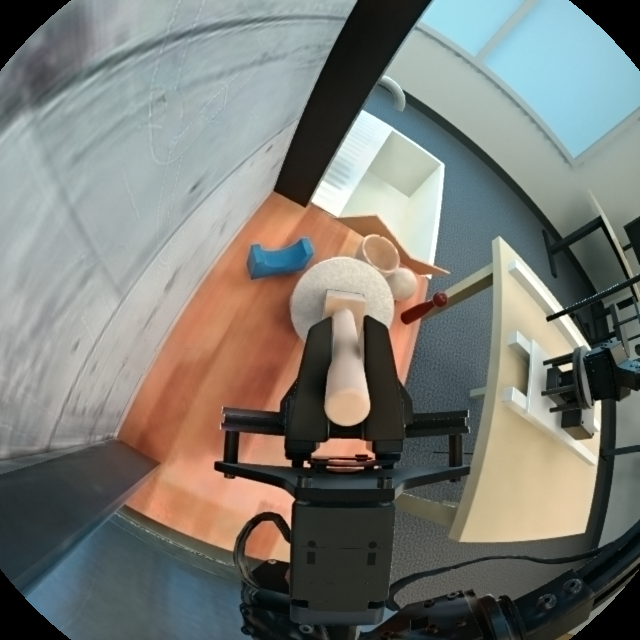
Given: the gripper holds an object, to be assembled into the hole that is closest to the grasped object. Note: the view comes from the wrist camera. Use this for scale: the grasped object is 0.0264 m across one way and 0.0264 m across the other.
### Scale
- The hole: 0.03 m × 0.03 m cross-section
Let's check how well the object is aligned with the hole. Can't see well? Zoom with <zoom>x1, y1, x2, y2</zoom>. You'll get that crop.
<zoom>290, 260, 390, 360</zoom>
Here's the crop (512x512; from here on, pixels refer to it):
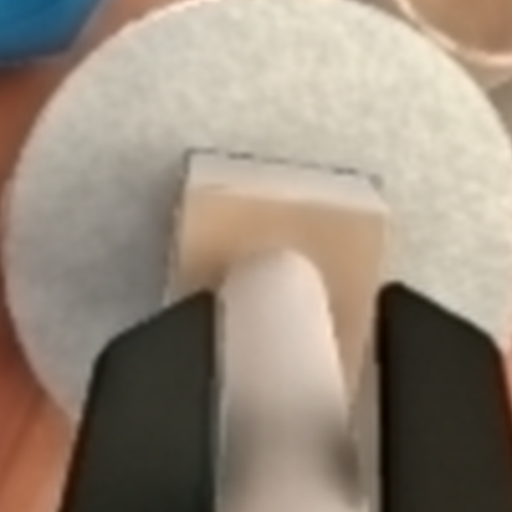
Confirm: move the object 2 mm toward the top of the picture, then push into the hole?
Not yet. That move goes the wrong way. Shift the object 2 mm toward the bottom of the picture. Then push it straight in.
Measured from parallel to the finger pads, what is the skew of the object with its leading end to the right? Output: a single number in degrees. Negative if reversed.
-1
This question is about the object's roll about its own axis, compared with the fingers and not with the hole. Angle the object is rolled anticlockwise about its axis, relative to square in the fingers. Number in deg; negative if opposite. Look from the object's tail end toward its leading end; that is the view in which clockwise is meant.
-8
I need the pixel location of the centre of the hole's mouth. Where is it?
(269, 258)
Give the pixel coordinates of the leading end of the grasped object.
(266, 249)
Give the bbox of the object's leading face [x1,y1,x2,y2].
[167, 150, 367, 346]
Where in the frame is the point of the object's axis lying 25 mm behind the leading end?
(271, 285)
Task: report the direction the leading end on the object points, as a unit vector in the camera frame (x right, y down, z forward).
[0.05, -0.23, 0.97]
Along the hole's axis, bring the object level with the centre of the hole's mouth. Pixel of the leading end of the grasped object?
(266, 247)
